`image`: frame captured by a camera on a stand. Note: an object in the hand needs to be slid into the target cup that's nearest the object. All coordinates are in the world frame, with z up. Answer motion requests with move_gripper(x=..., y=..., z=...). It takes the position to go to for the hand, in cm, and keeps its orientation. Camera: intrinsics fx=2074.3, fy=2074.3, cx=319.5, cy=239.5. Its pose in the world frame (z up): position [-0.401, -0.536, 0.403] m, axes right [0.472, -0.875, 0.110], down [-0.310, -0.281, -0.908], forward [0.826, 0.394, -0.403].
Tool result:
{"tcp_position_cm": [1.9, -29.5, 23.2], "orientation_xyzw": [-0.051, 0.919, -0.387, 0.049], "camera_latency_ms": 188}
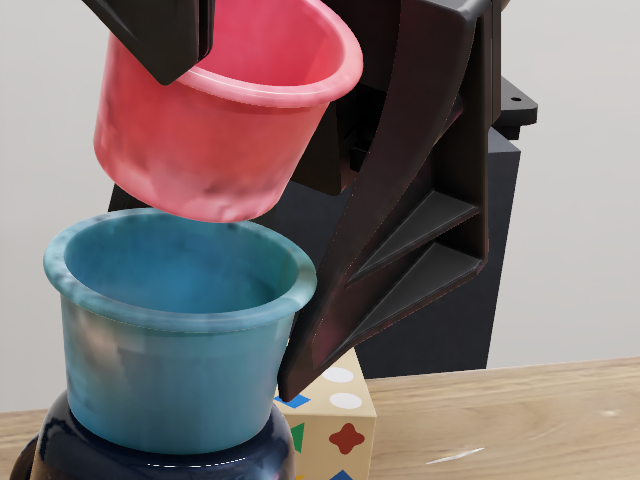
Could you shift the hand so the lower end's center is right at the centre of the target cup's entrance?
move_gripper(x=2.2, y=-29.4, z=20.3)
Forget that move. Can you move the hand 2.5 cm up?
move_gripper(x=1.9, y=-29.5, z=25.7)
